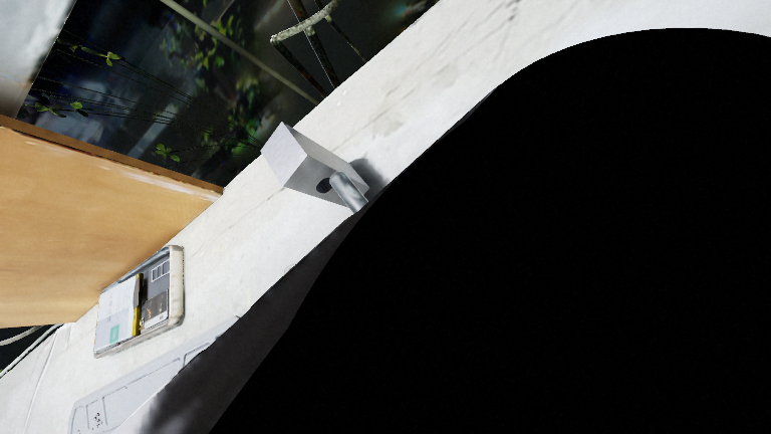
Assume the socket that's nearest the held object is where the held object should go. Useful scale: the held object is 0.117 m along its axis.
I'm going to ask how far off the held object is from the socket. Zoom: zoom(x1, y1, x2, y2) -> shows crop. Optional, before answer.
zoom(260, 110, 380, 230)
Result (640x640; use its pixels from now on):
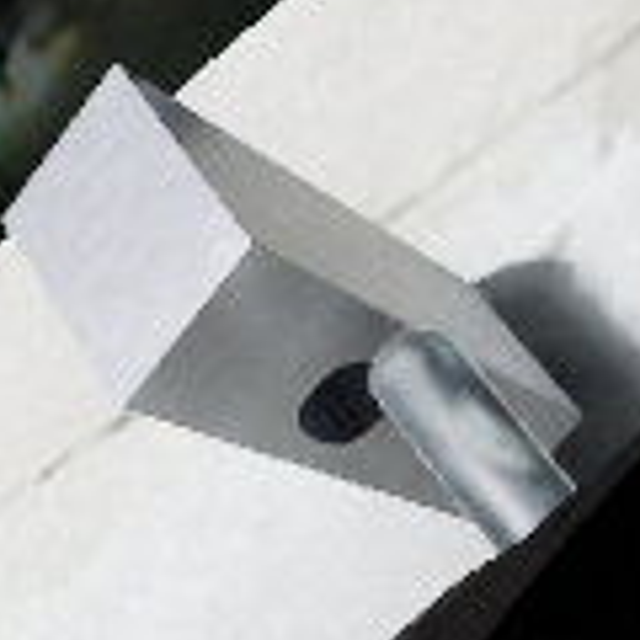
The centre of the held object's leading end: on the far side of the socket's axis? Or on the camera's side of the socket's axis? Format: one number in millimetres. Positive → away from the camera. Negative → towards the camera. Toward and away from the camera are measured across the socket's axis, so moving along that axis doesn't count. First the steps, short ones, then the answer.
Leading end at [401, 350], socket at [349, 404]
Gap along the axis ≈ 5.3 mm
Pushed straight in, it lands at [373, 315]
Its miss has a component of 58.1 px towards the camera
Scale that way ≈ 7.13 px/mm
Offset = 58.1 / 7.13 = 8.1 mm
=> -8.1
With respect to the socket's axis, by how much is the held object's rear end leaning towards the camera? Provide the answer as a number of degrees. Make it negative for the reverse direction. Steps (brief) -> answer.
If it were straight, the held object would be seen about 49° from end-on
It's seen about 63° from end-on
Its rear end leans 63 - 49 = 14° away from the camera, so its leading end points towards the camera
=> -14
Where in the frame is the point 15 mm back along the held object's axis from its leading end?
[497, 471]
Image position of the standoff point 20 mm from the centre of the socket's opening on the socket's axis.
[450, 542]
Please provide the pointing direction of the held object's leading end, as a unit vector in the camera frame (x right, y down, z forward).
[-0.62, -0.76, 0.20]
